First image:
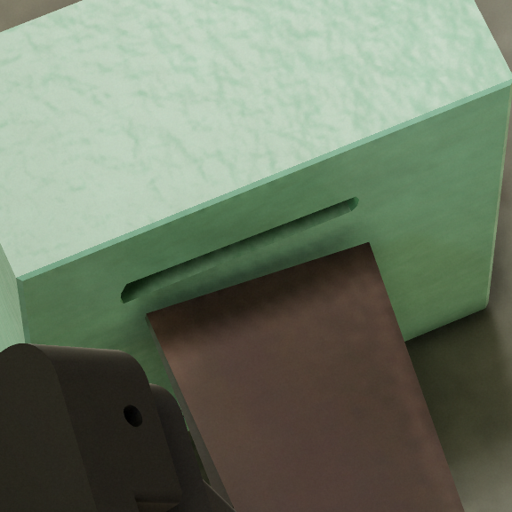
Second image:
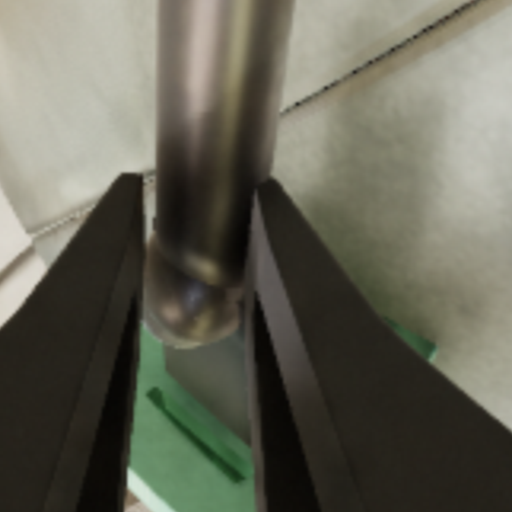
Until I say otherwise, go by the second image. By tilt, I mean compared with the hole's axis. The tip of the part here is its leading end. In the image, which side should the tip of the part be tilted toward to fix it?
Right

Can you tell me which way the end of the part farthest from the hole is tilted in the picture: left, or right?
Right

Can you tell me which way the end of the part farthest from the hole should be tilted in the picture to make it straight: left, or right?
Left

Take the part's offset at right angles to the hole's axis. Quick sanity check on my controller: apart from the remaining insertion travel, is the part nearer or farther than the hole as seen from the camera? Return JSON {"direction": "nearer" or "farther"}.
{"direction": "farther"}

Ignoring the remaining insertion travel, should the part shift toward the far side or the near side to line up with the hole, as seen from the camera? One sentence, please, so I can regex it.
It should shift toward the near side.

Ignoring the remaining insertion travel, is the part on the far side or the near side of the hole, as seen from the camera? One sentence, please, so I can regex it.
It is on the far side.

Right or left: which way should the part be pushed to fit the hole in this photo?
It should be pushed to the left.

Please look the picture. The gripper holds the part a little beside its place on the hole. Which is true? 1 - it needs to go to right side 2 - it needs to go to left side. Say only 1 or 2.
2
